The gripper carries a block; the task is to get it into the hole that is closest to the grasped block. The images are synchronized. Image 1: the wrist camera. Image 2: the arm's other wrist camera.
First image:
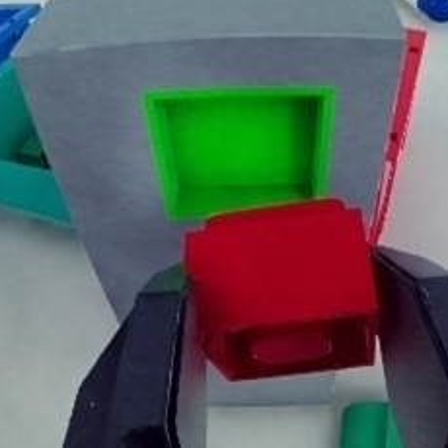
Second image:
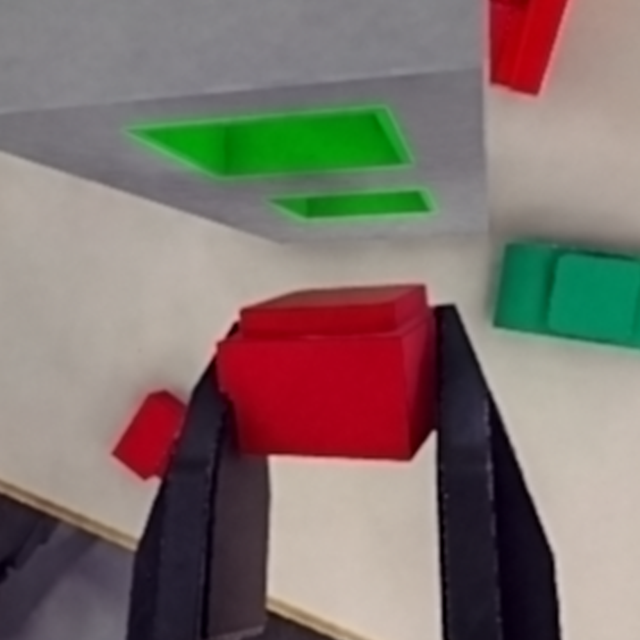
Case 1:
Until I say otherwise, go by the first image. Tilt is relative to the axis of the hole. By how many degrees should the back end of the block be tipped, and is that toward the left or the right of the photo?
3°, toward the left.
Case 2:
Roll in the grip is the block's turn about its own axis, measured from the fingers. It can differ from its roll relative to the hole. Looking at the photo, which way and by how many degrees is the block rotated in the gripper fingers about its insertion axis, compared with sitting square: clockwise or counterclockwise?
counterclockwise, 9°
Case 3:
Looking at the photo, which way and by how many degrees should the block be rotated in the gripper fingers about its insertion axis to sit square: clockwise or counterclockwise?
clockwise, 9°
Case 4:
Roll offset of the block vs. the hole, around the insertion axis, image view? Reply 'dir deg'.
ccw 10
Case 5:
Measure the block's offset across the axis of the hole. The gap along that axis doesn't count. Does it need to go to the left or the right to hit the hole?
left
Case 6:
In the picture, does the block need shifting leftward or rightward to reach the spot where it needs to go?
It needs shifting leftward.
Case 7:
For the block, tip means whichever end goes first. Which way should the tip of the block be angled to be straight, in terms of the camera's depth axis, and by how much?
Away from the camera, 9°
